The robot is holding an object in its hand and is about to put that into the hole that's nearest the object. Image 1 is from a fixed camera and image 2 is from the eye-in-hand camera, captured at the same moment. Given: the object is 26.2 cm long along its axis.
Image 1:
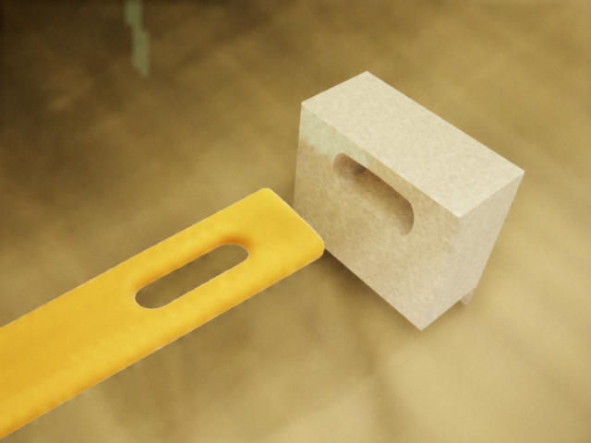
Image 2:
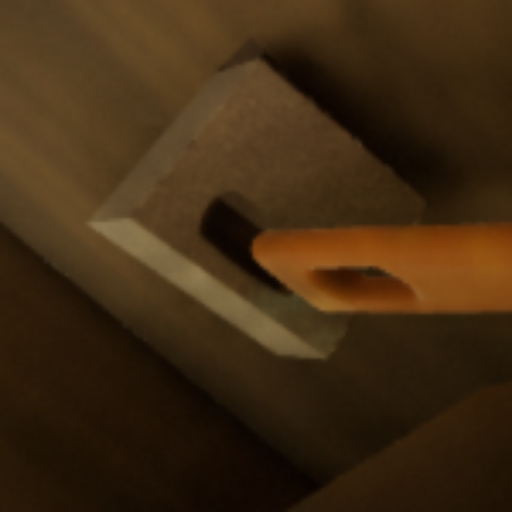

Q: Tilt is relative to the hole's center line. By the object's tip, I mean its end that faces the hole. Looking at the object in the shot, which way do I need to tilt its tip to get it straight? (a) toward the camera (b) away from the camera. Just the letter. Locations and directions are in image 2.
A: b
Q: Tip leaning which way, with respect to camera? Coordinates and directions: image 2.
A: Toward the camera.
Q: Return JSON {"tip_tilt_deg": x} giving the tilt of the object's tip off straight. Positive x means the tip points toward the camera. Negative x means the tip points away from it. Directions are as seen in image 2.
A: {"tip_tilt_deg": 4}
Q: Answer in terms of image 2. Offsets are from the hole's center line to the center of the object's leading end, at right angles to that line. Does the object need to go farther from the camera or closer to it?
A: Farther from the camera, by 5.0 mm.
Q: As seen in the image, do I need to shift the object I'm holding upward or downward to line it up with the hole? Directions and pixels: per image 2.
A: upward
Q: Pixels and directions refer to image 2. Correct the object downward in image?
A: No
